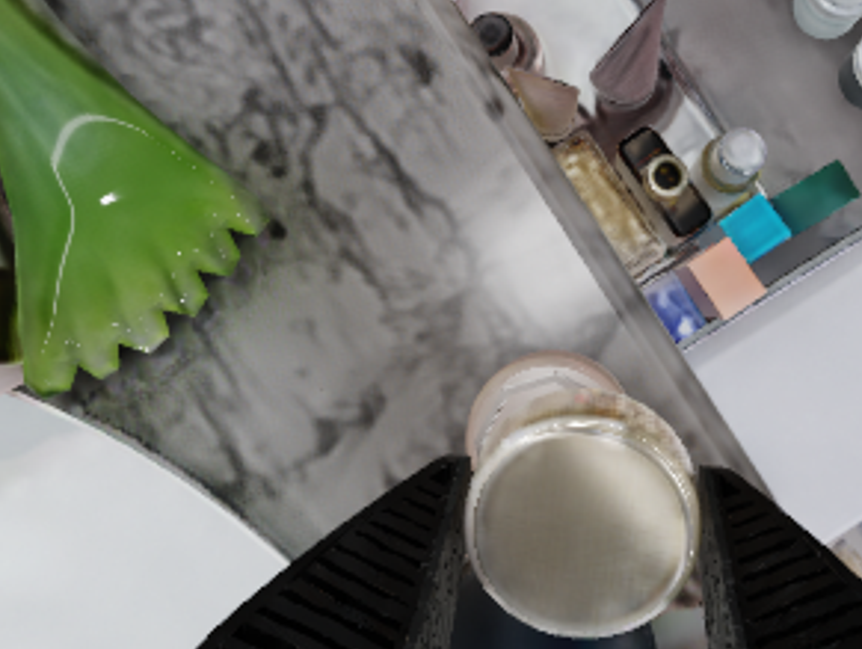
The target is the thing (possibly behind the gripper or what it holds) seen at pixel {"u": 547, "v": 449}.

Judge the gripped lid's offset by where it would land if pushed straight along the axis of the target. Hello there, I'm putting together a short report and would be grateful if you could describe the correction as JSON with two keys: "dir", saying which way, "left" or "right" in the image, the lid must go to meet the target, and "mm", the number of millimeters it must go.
{"dir": "left", "mm": 7.8}
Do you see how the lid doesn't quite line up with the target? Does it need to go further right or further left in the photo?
It needs to go further left.
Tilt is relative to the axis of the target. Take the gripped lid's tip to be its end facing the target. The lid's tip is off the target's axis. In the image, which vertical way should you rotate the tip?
Down
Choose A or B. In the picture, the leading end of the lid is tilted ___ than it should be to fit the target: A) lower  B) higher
B
